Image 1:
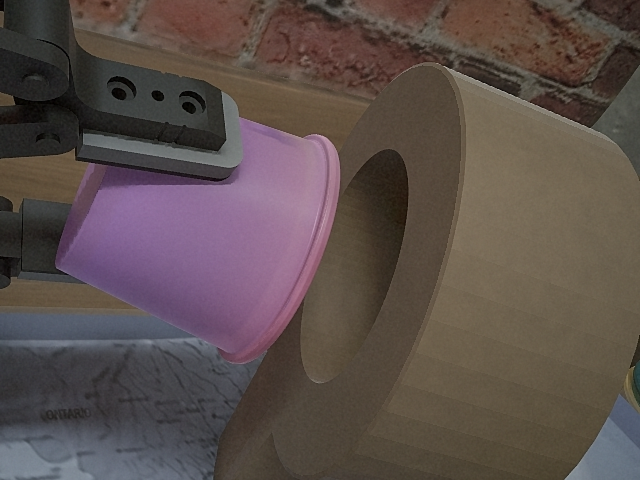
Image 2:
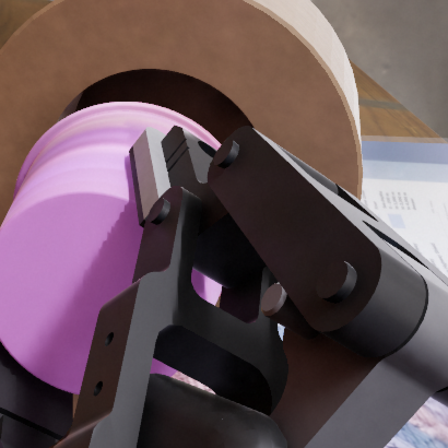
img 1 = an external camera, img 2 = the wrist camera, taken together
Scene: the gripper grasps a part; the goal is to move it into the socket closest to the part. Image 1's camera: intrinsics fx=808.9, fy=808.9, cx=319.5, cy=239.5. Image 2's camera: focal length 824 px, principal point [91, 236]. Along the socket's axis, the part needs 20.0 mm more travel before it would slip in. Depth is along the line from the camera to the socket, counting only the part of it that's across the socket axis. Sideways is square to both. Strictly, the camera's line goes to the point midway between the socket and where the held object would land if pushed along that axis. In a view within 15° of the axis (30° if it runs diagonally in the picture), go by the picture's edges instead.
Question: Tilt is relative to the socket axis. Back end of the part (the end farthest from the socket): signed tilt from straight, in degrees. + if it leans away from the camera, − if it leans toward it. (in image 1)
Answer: -5°
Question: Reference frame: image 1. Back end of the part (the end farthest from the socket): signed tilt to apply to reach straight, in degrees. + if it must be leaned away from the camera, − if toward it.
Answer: 5°
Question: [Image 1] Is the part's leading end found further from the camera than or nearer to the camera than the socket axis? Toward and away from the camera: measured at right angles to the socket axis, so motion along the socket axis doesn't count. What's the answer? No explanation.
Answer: further
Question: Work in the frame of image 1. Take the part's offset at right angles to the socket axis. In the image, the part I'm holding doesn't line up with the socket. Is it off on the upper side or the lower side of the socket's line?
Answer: lower
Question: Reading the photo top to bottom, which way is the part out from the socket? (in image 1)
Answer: Toward the bottom
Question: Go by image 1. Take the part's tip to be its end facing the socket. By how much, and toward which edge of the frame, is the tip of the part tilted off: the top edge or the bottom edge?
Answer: 4° toward the bottom edge
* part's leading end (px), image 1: [278, 249]
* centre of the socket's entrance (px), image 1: [349, 264]
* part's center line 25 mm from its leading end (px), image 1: [196, 216]
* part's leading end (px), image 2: [129, 218]
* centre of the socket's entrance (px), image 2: [153, 180]
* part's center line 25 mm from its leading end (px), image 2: [114, 251]
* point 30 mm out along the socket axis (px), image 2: [132, 222]
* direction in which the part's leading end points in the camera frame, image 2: [0.20, -0.36, 0.91]
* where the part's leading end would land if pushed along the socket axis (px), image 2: [144, 190]
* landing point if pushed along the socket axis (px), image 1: [342, 270]
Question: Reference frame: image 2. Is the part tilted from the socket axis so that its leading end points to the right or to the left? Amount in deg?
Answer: 1° left
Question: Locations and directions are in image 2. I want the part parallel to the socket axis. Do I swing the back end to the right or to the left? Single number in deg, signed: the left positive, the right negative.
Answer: +1
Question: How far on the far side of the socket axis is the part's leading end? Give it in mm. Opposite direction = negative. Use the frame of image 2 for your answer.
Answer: +4.5
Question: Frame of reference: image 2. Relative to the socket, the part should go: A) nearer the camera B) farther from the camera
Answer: A
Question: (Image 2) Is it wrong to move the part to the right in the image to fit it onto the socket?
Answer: No
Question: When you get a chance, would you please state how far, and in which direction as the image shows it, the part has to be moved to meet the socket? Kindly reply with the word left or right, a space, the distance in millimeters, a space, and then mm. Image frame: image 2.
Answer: right 1.2 mm
